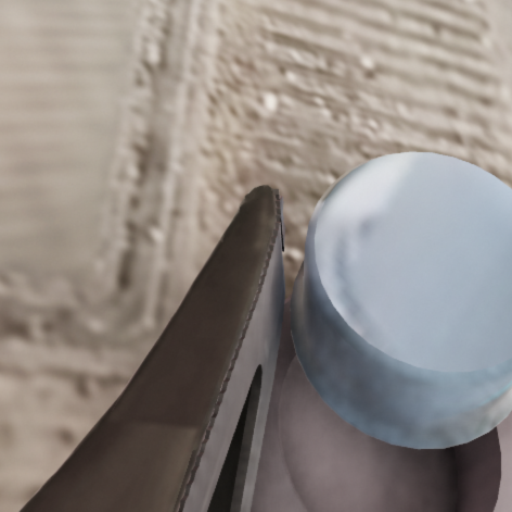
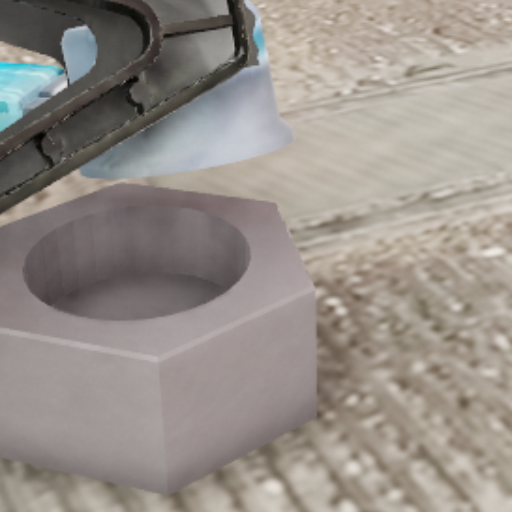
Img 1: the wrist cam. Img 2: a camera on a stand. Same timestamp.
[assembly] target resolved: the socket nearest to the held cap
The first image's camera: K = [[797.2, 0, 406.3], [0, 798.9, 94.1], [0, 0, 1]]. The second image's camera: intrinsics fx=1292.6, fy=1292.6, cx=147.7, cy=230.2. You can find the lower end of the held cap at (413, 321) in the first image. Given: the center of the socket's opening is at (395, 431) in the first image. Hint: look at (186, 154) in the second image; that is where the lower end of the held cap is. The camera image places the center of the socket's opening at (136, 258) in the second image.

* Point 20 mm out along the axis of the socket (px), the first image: (468, 384)

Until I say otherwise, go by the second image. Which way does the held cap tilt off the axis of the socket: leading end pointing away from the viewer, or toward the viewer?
Toward

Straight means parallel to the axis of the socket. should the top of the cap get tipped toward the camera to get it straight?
yes

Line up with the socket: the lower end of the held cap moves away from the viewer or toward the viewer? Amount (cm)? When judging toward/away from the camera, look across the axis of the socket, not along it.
Toward, 0.67 cm
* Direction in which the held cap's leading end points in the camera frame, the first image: [-0.19, 0.63, 0.76]
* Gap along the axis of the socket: 1.36 cm
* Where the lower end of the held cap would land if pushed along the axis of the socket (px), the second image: (191, 234)
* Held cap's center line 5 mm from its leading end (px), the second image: (181, 122)

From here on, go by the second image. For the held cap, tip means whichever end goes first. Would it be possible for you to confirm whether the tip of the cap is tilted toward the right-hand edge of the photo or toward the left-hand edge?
It is tilted toward the right-hand edge.

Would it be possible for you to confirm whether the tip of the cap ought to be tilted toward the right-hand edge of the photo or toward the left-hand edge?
It ought to be tilted toward the left-hand edge.
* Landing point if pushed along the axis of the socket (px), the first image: (369, 357)
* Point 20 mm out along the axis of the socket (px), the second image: (127, 137)

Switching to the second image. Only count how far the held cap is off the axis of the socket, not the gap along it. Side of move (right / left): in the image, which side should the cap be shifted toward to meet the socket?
Left

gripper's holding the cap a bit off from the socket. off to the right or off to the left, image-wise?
to the right
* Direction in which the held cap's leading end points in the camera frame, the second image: [0.16, 0.97, 0.19]
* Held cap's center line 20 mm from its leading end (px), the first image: (446, 252)
